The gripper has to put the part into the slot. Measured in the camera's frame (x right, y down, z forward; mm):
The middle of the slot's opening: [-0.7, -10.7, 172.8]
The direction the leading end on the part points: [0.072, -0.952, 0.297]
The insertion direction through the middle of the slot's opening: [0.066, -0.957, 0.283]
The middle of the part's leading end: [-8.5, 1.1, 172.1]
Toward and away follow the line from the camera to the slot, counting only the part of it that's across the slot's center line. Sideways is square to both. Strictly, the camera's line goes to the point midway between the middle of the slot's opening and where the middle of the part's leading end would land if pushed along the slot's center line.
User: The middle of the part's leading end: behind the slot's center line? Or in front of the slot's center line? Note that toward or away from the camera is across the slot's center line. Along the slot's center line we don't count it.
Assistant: behind

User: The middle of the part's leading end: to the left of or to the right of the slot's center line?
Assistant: left

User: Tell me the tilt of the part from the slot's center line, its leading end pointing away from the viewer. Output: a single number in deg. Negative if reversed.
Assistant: +1

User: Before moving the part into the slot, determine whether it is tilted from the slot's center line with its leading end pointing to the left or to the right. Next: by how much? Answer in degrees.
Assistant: 0°
